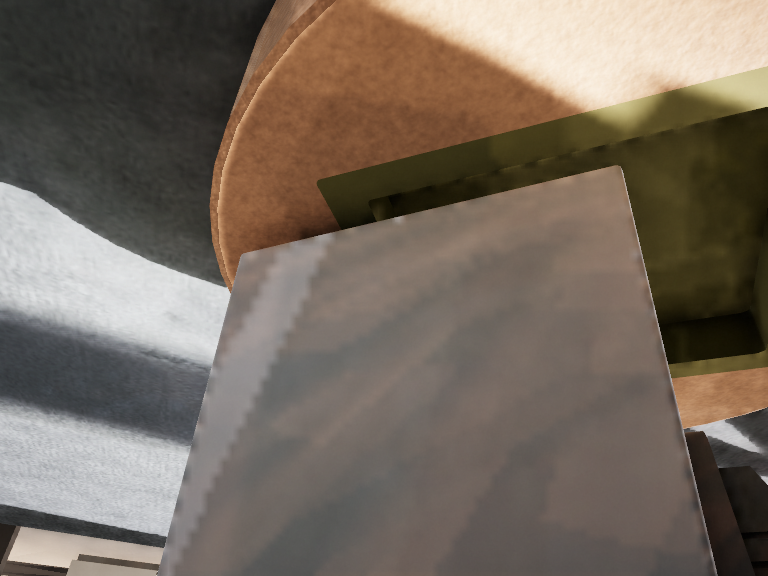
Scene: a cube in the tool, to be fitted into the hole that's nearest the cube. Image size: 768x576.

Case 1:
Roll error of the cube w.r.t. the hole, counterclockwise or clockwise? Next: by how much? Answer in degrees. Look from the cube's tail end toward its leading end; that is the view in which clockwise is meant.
Counterclockwise, 1 degree
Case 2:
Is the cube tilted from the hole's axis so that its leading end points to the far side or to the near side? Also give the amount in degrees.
Far side, 1 degree
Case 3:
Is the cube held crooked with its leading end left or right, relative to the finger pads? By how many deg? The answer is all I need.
0 degrees
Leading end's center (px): [462, 323]
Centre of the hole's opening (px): [590, 285]
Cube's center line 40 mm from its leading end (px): [469, 511]
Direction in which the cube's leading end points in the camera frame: [0.05, -0.78, 0.63]
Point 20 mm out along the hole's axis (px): [606, 367]
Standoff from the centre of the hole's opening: 6.7 mm
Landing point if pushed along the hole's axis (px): [461, 299]
